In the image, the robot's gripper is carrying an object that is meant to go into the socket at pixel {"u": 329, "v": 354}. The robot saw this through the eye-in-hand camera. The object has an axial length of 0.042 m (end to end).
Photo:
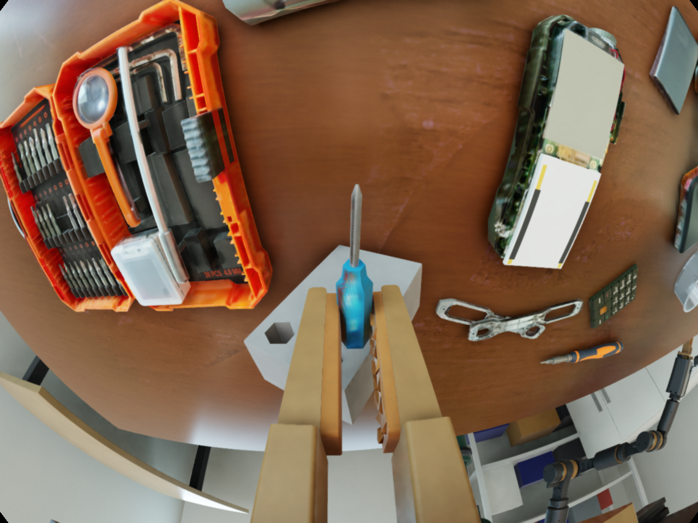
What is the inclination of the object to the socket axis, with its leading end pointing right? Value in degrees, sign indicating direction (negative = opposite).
-4
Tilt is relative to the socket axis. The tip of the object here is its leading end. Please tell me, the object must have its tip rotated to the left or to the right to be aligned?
To the right.
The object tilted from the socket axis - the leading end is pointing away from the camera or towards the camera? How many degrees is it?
Away, 4°
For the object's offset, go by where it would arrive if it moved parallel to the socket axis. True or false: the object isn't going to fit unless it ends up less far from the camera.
False
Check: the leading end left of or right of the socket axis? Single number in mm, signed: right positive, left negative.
8
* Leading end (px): x=354, y=339
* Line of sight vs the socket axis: 38°
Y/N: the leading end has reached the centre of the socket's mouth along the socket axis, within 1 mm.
No
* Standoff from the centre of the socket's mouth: 18 mm
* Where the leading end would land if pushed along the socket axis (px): x=360, y=377
